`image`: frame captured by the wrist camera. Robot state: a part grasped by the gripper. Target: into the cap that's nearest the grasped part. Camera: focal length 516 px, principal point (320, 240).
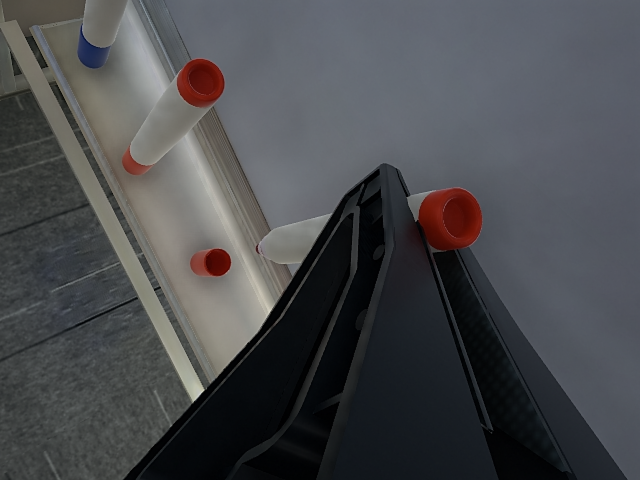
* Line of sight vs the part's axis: 20°
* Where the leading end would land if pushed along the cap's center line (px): (230, 252)
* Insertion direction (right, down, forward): [-0.45, 0.05, 0.89]
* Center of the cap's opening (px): (217, 262)
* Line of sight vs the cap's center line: 16°
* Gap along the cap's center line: 30.3 mm
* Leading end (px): (257, 249)
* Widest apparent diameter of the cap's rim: 24 px
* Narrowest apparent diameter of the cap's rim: 23 px
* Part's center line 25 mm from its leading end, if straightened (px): (288, 246)
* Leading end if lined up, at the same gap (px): (243, 261)
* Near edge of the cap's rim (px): (205, 263)

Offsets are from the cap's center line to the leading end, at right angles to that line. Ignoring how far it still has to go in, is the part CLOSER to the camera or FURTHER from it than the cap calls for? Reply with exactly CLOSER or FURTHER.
FURTHER

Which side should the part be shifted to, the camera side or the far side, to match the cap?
The camera side, 5.1 mm.
